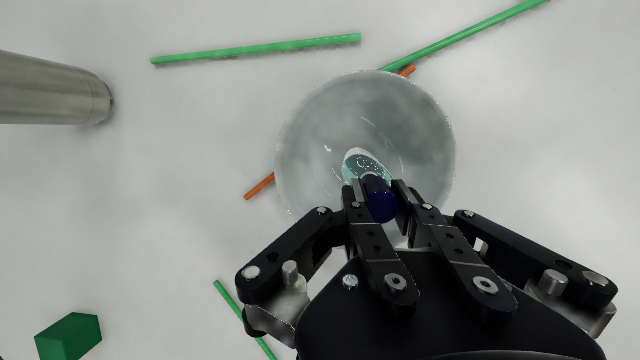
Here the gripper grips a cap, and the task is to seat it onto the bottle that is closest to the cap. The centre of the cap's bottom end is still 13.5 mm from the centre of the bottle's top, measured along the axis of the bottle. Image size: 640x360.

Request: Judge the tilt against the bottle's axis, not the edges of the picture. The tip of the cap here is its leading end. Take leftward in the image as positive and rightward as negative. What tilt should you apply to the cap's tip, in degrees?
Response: -6°
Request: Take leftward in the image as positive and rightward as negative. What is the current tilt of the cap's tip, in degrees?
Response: 6°
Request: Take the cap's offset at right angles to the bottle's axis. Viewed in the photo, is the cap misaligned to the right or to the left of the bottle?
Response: Right
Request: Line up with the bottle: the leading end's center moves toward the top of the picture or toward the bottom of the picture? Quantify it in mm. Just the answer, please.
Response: 4 mm up
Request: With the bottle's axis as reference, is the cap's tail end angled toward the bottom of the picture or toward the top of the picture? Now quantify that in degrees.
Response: 12 deg down
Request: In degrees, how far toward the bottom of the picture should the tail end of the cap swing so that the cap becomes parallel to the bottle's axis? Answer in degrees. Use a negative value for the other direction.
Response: -12
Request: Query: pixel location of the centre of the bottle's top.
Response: (369, 180)
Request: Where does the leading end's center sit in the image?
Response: (372, 190)
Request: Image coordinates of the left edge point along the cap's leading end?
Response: (356, 190)
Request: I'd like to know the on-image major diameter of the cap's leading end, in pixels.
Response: 33
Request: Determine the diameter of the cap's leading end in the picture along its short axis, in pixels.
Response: 29
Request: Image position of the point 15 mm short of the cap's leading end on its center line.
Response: (376, 199)
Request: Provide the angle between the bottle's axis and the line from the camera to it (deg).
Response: 12
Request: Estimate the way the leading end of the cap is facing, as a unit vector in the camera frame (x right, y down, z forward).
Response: [0.03, -0.40, 0.92]
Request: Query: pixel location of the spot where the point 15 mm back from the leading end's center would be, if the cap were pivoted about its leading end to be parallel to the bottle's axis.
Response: (374, 195)
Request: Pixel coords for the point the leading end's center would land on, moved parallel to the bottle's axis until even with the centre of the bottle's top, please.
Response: (371, 186)
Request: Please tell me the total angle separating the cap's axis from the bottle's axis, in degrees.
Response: 14
